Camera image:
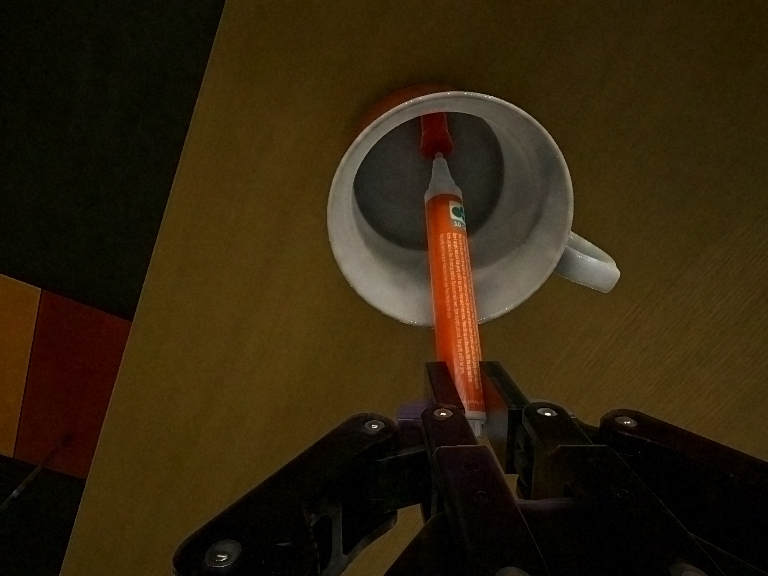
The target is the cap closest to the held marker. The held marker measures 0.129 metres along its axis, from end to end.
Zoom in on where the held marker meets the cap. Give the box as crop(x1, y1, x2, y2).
crop(380, 120, 480, 220)
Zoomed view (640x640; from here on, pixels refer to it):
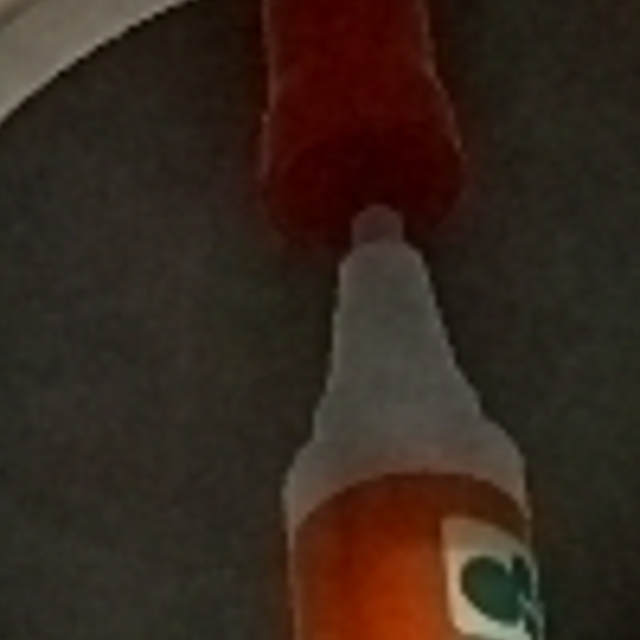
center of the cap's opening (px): (363, 188)
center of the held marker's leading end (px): (375, 216)
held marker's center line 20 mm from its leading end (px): (397, 429)
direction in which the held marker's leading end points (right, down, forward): [-0.02, -0.89, 0.46]
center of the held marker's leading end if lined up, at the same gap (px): (368, 234)
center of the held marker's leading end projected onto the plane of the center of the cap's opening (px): (370, 169)
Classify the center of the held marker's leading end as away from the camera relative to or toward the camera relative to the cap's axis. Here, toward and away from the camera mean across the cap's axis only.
toward
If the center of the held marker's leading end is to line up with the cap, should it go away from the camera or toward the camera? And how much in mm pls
away, 1.9 mm
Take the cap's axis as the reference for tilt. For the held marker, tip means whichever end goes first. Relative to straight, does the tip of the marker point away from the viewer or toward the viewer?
away
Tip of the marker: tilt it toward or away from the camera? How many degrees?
Toward, 3.6°
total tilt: 3.6 degrees
